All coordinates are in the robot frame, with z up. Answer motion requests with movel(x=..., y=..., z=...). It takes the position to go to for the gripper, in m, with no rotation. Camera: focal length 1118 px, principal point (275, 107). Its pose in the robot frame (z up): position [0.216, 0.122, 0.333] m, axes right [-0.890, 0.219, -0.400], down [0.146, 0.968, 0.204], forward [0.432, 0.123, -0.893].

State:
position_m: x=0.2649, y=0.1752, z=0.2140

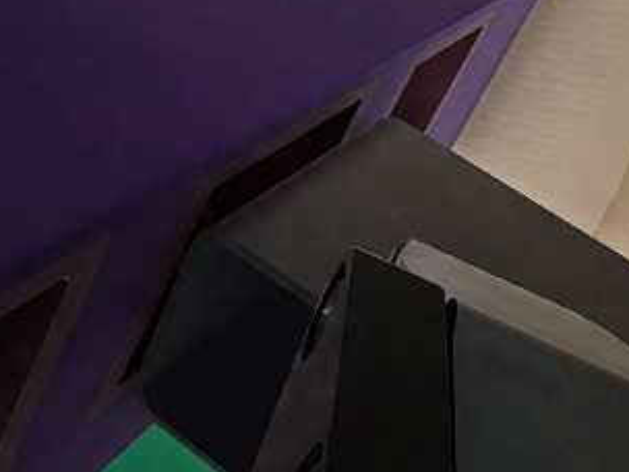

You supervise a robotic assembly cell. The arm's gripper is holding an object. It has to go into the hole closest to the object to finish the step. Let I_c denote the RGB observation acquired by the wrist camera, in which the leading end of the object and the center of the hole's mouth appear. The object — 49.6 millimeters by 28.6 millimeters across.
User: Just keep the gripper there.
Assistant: movel(x=0.2649, y=0.1752, z=0.2140)
